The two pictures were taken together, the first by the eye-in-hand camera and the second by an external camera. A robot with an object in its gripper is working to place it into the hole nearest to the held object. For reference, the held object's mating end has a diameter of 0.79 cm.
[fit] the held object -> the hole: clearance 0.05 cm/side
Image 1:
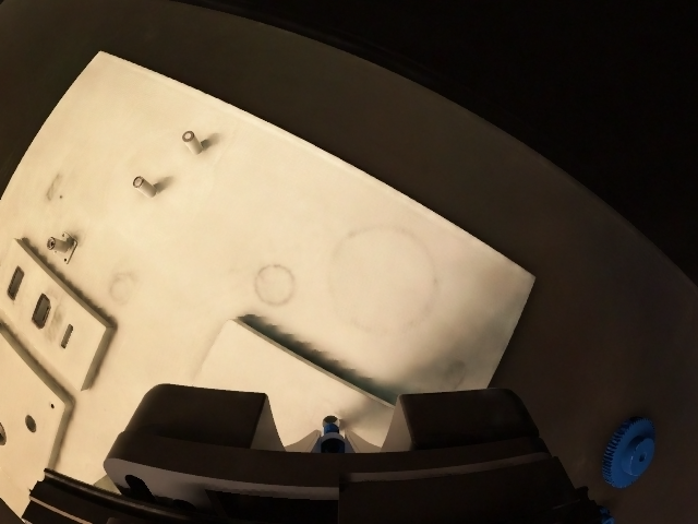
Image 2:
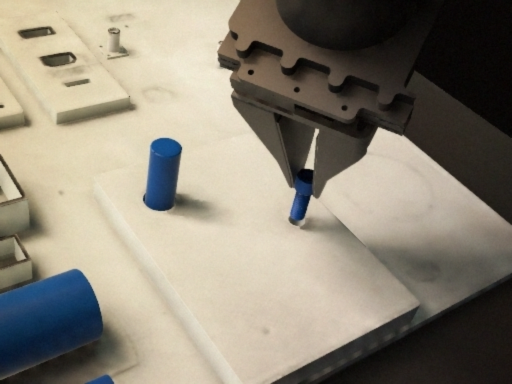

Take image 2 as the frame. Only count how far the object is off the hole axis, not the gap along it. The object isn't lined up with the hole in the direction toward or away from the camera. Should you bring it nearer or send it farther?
Farther

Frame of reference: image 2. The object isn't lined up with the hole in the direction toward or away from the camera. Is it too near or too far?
Too near
